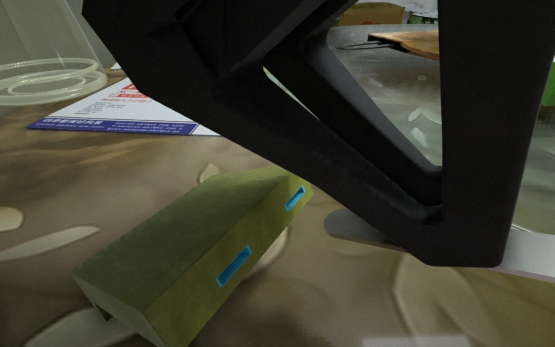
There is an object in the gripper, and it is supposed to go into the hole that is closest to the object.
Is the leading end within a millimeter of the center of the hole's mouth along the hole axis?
No

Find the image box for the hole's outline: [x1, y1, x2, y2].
[285, 186, 304, 210]

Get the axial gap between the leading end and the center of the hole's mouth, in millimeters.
11 mm

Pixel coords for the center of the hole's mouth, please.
[295, 198]

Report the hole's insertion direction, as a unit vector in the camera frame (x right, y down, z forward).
[-0.76, 0.10, 0.64]

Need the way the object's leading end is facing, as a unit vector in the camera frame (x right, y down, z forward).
[-0.77, -0.03, 0.64]

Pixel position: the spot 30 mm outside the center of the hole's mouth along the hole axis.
[382, 194]

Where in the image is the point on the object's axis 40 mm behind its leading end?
[482, 245]

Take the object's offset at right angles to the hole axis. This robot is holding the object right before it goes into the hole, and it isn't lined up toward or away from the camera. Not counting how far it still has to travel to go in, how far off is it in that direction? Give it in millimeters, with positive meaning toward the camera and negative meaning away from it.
-1 mm

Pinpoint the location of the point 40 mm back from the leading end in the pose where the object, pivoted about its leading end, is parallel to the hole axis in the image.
[481, 223]

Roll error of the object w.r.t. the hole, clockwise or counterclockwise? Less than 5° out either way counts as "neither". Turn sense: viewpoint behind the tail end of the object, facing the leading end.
Counterclockwise

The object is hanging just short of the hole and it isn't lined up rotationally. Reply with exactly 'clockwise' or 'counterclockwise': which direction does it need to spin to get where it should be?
clockwise

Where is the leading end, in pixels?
[325, 220]

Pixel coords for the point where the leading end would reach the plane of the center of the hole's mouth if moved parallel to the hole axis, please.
[297, 219]

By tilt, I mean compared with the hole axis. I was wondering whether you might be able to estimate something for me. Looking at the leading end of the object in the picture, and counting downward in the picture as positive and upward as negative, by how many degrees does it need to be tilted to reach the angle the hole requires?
+7°

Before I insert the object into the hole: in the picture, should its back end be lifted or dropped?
Lifted
